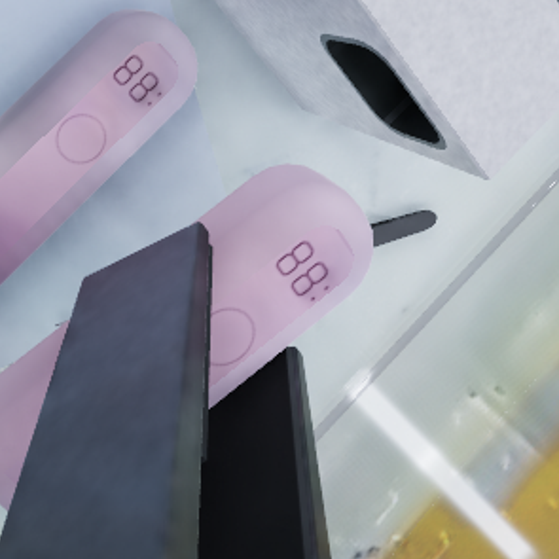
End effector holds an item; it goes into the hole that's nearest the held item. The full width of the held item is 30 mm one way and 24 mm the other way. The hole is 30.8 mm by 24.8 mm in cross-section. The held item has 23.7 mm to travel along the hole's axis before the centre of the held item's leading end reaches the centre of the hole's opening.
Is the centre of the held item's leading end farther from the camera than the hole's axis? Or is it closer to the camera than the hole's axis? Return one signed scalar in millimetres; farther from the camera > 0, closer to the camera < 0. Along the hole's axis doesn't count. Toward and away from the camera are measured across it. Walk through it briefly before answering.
Leading end at (346, 198), hole at (381, 91)
Gap along the axis ≈ 23.7 mm
Pushed straight in, it lands at (419, 123)
Its miss has a component of 2.0 px closer to the camera
Scale that way ≈ 1.39 px/mm
Offset = 2.0 / 1.39 = 1.4 mm
Answer: -1.4
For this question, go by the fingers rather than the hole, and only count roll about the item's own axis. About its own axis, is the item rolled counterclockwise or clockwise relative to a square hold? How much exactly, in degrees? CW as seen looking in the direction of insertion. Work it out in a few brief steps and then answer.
Across its leading end, its midline runs from (331, 173) to (361, 221)
Square in the fingers, that would run from (331, 174) to (361, 221)
So it's rolled about 0°
Answer: 0°
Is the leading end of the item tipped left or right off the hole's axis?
right
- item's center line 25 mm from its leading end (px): (258, 267)
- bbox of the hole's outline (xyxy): [326, 39, 439, 143]
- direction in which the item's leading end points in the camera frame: [0.79, -0.61, 0.07]
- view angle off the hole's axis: 72°
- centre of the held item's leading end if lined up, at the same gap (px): (309, 163)
